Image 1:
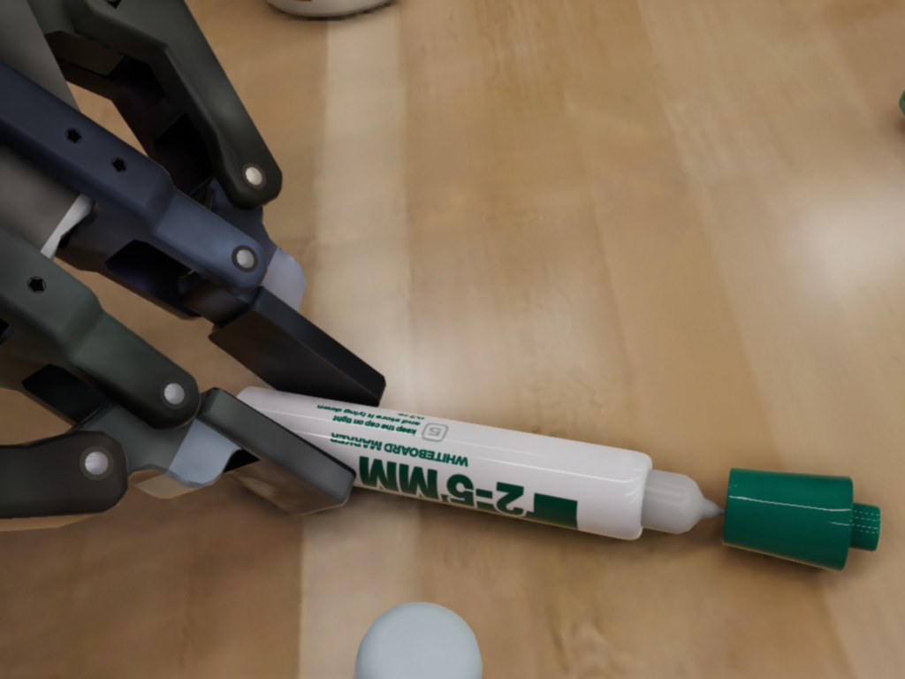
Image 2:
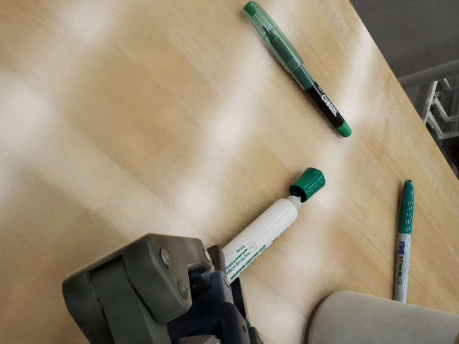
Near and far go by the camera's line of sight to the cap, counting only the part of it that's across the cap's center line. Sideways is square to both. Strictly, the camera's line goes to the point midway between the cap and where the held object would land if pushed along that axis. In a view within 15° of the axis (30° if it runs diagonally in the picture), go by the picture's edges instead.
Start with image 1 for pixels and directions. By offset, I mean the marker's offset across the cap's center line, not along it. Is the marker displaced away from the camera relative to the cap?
No
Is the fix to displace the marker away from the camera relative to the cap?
Yes
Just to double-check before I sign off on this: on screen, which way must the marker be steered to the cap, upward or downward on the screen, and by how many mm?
Upward, 1.4 mm
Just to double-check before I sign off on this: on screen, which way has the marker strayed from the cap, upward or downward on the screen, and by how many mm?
Downward, 1.4 mm
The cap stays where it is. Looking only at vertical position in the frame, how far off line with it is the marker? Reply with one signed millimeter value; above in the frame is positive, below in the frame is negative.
-1.4 mm
